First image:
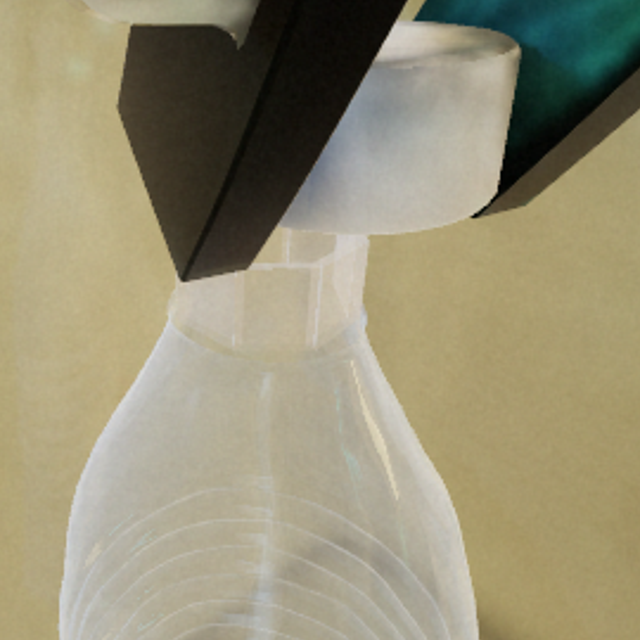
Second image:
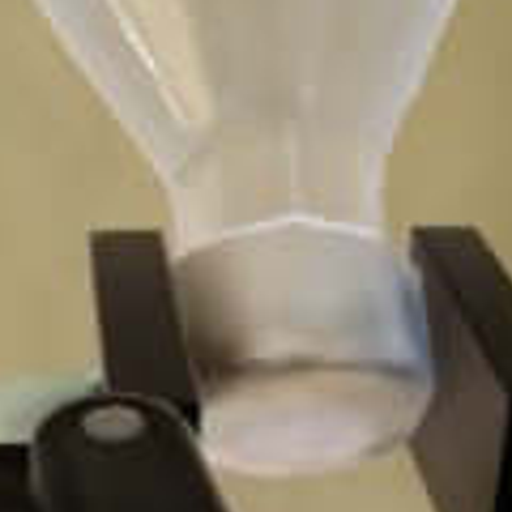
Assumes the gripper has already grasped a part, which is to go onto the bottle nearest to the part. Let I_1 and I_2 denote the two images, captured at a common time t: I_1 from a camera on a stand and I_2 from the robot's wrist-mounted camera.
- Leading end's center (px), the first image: [336, 182]
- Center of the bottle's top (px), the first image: [267, 226]
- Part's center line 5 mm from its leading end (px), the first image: [340, 133]
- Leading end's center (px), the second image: [283, 294]
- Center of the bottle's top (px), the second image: [284, 272]
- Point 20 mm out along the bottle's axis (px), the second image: [298, 442]
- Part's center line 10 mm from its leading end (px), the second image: [291, 384]
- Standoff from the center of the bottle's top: 8.4 mm
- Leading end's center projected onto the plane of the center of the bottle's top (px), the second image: [277, 223]
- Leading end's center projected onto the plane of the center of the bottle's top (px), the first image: [329, 257]
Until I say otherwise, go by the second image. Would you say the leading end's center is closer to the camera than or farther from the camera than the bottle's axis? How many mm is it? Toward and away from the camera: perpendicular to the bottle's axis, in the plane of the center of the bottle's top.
Closer, 10.1 mm
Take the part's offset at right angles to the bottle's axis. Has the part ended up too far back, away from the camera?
No
